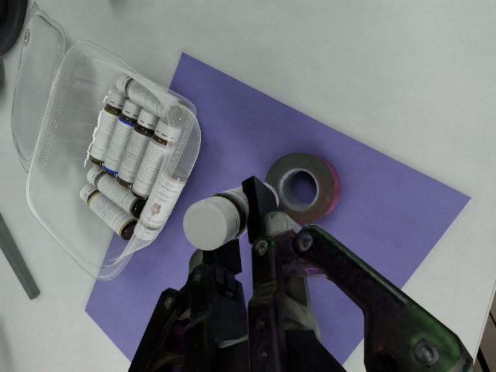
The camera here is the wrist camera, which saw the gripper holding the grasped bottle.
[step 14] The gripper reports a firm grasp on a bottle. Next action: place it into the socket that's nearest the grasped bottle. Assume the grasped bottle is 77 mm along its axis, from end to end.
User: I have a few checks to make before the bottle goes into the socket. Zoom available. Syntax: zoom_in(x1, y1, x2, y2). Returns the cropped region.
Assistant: zoom_in(140, 80, 360, 300)
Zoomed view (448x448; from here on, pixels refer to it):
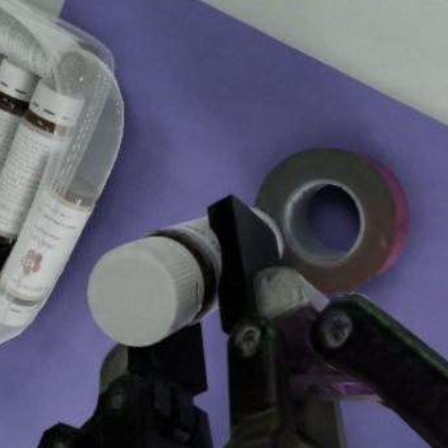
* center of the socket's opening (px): [322, 221]
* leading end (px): [251, 241]
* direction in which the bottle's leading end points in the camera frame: [0.37, -0.11, 0.92]
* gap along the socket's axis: 27.2 mm
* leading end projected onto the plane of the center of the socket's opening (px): [281, 233]
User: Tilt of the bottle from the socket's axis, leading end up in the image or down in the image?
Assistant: up
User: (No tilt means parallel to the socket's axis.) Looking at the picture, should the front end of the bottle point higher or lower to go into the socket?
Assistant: lower
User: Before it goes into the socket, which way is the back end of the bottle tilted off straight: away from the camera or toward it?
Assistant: The back end is tilted 4° toward the camera.
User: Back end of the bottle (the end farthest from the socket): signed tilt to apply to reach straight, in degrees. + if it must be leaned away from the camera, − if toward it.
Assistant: 4°
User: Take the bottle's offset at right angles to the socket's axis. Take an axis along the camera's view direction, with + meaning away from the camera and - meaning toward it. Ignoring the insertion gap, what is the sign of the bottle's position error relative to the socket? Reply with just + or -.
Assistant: +
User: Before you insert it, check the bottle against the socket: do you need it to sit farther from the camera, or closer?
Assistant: Closer
